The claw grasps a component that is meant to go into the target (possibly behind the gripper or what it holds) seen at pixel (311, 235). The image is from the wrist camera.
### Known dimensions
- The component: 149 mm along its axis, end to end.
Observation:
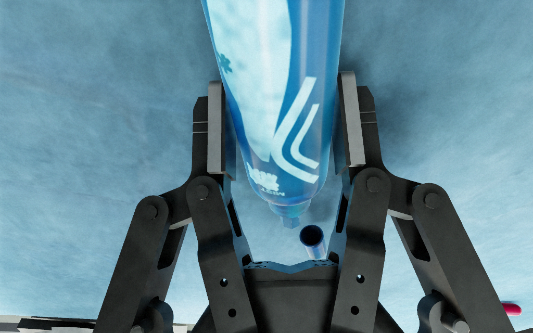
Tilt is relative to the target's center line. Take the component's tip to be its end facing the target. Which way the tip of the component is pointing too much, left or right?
It points too much to the left.

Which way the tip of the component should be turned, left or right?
It should be turned to the right.

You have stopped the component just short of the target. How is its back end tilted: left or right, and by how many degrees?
Right, 9°

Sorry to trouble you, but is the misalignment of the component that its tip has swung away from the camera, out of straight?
Yes

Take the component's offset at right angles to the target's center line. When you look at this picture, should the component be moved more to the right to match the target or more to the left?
right

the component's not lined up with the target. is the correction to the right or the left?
to the right
